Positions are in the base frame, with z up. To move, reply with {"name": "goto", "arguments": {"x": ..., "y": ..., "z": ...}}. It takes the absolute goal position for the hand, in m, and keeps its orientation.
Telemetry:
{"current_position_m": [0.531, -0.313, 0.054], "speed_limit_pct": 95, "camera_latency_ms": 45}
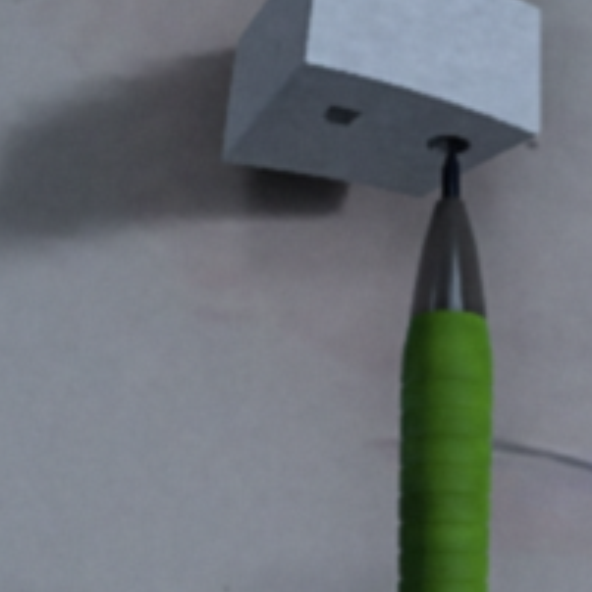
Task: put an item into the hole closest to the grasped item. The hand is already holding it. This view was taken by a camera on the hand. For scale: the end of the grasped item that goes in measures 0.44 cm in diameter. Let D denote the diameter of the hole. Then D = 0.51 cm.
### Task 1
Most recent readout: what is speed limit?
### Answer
95%
